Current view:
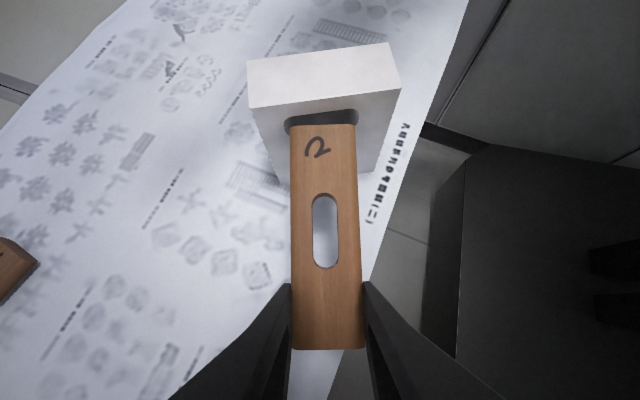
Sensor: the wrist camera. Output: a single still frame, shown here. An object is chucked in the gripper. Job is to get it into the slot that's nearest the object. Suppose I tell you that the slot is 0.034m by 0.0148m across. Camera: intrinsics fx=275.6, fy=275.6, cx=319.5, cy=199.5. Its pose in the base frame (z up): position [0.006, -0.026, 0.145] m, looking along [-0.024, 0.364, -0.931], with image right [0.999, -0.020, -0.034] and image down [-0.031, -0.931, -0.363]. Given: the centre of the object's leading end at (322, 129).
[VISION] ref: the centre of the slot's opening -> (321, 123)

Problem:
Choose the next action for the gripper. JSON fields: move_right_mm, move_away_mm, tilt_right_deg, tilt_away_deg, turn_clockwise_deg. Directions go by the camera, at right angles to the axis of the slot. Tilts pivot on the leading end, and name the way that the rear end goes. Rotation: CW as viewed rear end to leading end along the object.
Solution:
{"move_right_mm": 0.1, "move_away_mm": 0.4, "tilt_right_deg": 8, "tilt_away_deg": -12, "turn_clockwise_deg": 0}
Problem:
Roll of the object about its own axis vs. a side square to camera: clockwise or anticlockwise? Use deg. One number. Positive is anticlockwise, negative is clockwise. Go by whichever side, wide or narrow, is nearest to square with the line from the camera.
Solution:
0
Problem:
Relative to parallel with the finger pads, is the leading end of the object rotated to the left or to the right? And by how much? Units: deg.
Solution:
0°
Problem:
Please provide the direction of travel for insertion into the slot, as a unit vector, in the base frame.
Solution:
[-0.12, 0.99, 0.00]
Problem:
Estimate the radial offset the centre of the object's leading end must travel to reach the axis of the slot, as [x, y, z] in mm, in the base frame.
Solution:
[0.1, 0.0, -0.4]
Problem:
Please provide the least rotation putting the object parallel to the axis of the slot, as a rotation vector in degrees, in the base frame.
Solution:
[-12, -1, 7]
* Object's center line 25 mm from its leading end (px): (323, 184)
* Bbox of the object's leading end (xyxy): [289, 124, 355, 134]
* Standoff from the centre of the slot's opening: 4 mm
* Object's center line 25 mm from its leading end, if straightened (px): (331, 180)
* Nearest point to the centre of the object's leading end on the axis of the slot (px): (322, 129)
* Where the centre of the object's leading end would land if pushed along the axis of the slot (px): (321, 122)
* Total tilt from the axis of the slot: 14°
